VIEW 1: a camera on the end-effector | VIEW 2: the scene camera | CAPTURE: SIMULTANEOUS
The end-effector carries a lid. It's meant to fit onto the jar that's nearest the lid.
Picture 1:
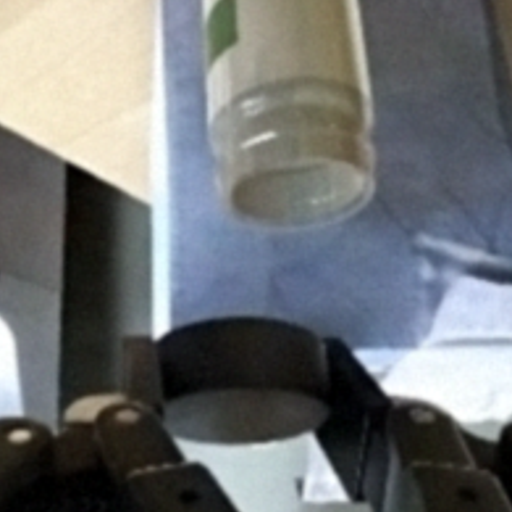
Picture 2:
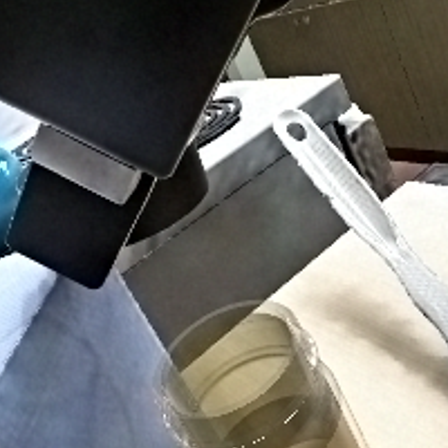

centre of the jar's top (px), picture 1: [295, 199]
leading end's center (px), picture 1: [235, 355]
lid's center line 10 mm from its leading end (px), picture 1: [237, 395]
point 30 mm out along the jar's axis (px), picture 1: [307, 318]
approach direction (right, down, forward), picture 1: [-0.01, -0.93, 0.36]
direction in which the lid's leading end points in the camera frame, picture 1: [0.01, -0.87, 0.49]
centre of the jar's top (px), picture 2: [224, 353]
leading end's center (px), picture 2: [125, 208]
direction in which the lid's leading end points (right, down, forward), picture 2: [0.29, 0.90, 0.33]
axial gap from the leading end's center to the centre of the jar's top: 35 mm
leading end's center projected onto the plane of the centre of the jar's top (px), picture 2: [190, 323]
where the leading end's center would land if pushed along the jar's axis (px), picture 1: [227, 220]
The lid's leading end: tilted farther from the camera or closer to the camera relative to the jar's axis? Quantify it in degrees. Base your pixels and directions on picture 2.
3 deg farther
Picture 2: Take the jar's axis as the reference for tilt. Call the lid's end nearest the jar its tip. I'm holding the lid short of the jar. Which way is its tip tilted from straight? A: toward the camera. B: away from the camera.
B
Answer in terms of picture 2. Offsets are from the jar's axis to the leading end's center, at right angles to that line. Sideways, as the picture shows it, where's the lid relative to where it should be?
Too far left
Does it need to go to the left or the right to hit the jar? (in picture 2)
right
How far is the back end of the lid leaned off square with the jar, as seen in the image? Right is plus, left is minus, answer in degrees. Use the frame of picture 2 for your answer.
8°
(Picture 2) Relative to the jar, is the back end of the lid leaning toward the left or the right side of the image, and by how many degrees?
Toward the right side, 8 degrees
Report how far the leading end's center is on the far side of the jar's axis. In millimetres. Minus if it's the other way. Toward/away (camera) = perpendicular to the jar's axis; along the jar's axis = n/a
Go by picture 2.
18
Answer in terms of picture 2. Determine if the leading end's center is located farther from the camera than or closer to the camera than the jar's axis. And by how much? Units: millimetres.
18 mm farther
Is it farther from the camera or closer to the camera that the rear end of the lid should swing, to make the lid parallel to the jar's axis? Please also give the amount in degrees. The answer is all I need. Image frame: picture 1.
8 deg farther
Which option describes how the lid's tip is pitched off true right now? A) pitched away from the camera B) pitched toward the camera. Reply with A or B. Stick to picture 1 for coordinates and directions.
A
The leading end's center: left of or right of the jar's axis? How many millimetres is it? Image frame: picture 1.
17 mm left
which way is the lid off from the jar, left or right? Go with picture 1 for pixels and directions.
left
